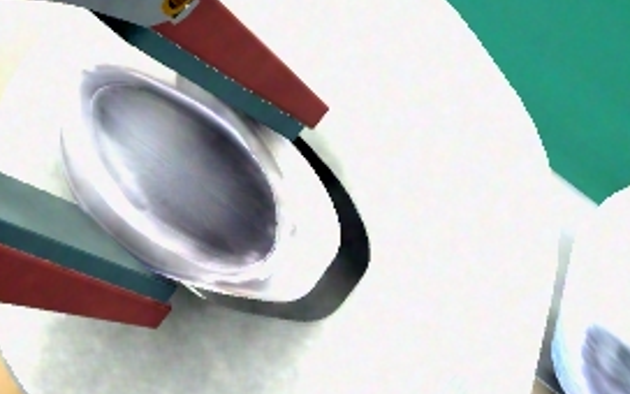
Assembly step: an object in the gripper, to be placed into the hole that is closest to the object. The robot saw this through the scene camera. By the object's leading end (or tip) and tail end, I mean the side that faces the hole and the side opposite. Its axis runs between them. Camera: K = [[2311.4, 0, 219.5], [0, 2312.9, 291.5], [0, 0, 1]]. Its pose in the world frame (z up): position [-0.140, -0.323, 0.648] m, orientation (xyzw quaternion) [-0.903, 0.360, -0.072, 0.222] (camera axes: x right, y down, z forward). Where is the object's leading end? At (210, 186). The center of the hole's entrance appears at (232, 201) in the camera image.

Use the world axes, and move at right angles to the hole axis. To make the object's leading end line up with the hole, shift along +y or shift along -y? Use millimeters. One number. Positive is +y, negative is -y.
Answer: -2.0
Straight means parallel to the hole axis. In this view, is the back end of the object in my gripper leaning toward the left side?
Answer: Yes
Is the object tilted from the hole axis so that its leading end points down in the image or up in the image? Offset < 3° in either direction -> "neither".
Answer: neither
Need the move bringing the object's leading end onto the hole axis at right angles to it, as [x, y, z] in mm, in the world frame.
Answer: [0.3, -2.0, 0.2]
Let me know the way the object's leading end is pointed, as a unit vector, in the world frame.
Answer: [0.45, -0.06, -0.89]
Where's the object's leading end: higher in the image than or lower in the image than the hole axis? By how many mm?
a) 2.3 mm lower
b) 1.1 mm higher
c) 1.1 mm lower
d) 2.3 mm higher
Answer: b
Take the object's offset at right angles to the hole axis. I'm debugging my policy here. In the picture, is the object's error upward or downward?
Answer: Upward
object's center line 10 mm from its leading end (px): (183, 172)
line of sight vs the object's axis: 27°
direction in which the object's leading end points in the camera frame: [0.39, 0.16, 0.90]
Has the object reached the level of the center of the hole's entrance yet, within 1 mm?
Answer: no
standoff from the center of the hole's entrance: 5.7 mm
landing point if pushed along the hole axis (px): (222, 195)
